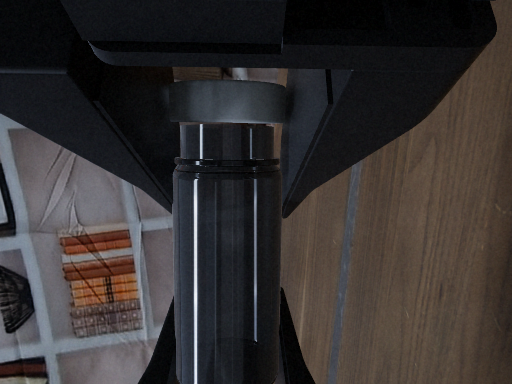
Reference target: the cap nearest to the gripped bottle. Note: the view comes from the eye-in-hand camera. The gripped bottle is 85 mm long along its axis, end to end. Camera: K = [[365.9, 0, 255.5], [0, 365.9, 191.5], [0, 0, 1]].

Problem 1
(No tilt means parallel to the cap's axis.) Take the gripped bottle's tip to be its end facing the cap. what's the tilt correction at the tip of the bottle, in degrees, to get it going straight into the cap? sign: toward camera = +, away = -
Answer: +3°
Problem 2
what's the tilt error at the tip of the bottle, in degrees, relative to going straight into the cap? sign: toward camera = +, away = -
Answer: -3°
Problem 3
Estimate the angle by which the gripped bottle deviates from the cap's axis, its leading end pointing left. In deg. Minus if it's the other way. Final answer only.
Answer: 0
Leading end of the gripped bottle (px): [227, 126]
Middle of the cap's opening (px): [227, 122]
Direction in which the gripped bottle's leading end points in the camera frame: [0.01, -0.99, -0.13]
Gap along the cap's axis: 1 mm
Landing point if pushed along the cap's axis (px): [227, 122]
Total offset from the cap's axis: 5 mm
